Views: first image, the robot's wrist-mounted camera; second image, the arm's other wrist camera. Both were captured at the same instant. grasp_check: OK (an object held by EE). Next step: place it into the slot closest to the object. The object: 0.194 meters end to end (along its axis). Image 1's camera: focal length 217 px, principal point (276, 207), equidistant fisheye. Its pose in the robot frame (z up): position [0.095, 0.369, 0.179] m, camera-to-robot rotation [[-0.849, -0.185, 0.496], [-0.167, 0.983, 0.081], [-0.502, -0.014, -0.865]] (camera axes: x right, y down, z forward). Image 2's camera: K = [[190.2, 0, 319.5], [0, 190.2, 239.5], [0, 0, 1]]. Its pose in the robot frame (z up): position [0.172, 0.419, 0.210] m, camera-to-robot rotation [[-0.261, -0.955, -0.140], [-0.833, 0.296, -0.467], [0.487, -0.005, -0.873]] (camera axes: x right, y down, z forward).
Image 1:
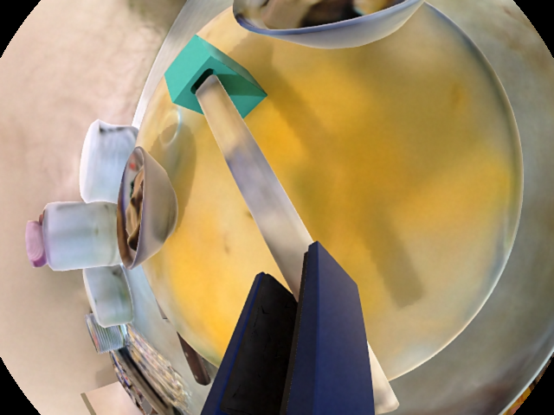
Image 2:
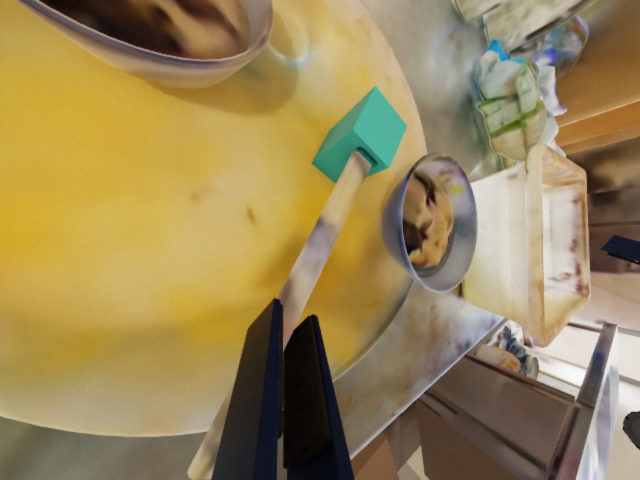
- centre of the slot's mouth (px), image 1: (203, 81)
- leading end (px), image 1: (206, 86)
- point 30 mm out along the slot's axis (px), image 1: (218, 109)
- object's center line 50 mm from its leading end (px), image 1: (235, 141)
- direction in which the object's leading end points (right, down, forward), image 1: [-0.46, -0.84, 0.28]
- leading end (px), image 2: (361, 159)
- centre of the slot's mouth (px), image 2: (365, 157)
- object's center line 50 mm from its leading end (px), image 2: (333, 217)
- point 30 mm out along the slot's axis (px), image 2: (349, 191)
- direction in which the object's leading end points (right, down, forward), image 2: [0.43, -0.87, 0.24]
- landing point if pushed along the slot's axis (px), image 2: (362, 157)
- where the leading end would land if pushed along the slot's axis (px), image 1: (205, 84)
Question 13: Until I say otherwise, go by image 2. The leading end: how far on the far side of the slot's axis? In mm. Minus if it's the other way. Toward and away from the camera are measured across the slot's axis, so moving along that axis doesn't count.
2
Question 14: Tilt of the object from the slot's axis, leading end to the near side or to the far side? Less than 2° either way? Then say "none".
none
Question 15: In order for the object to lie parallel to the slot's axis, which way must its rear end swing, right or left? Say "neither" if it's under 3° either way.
neither
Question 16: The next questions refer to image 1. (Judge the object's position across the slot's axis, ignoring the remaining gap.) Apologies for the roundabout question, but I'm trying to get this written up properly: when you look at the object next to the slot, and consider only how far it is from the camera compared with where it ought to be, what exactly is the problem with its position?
It's too far from the camera
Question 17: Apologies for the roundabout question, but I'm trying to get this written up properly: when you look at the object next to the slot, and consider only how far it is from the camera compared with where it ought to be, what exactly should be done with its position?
Move it closer to the camera
